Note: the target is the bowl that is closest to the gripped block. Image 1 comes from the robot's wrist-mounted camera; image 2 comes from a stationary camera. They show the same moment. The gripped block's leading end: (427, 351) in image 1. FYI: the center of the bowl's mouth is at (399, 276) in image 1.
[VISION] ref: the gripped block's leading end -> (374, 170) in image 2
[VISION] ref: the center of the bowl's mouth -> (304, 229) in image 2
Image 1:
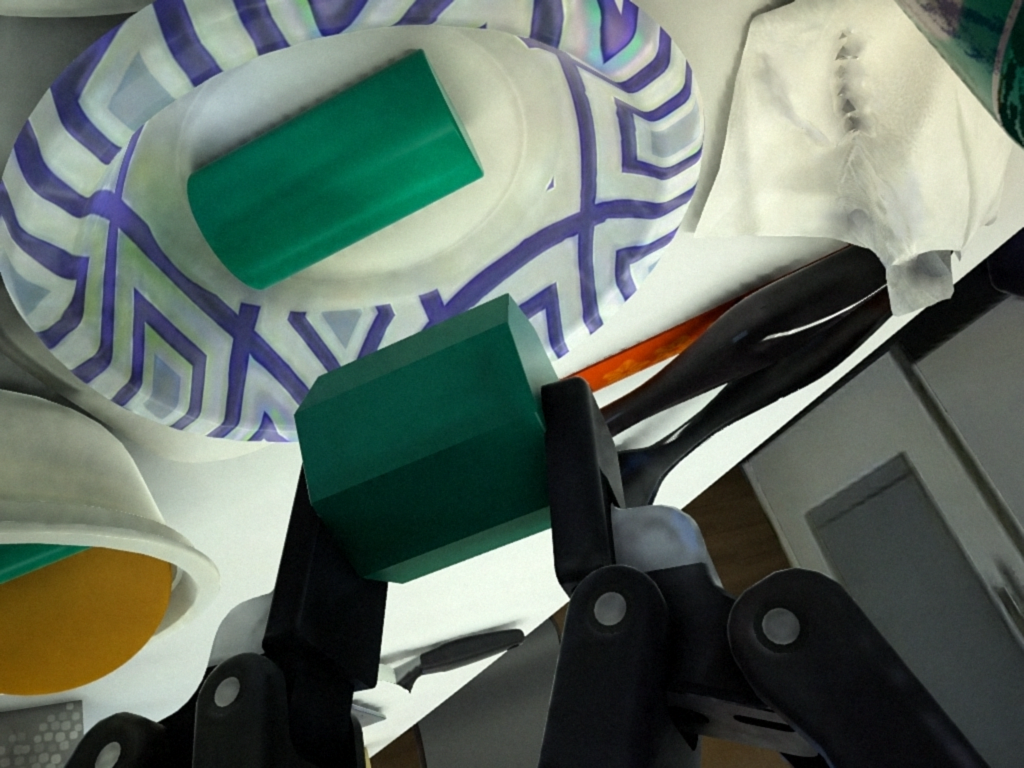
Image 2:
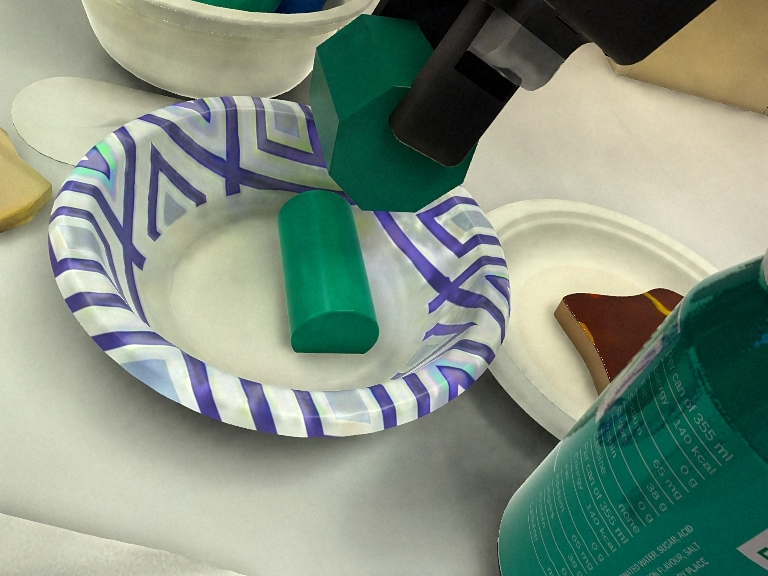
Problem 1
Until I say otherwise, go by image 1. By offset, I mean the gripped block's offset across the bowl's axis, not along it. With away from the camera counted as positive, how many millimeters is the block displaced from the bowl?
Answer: -16 mm
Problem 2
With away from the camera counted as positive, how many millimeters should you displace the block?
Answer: 16 mm
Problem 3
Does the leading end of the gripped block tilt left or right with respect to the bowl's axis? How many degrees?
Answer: 1° right
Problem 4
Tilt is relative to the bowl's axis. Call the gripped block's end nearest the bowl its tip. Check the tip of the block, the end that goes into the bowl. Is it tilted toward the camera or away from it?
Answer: Toward the camera
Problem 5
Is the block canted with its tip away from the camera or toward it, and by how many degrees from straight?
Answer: Tip toward the camera, 3°
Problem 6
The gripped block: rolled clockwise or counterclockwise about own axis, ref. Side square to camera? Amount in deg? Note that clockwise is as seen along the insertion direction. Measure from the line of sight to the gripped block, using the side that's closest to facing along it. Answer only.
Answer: 17° counterclockwise
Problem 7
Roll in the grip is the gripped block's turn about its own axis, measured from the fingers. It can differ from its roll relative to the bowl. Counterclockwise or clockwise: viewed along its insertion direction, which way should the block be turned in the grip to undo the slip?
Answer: It should be turned counterclockwise in the grip.
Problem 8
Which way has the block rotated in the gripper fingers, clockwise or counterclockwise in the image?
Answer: Clockwise
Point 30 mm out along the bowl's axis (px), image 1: (432, 386)
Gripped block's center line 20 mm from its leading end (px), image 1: (454, 444)
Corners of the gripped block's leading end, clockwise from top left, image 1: (311, 374), (506, 288), (536, 328), (361, 403)
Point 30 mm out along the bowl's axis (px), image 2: (323, 156)
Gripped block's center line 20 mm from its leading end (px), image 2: (389, 112)
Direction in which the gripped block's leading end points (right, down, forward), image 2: [-0.22, 0.70, 0.68]
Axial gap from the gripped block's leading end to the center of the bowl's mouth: 31 mm
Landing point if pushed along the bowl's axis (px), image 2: (350, 243)
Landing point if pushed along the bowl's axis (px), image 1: (390, 230)
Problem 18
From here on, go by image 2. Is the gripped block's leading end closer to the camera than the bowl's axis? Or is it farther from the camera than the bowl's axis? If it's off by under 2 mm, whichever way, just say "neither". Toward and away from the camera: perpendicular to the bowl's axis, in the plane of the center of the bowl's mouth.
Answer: neither
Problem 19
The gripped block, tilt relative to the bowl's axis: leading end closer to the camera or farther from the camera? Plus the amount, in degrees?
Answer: 1° closer
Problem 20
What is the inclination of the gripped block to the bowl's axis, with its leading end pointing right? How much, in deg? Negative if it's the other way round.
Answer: 3
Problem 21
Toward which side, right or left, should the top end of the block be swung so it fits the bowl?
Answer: right
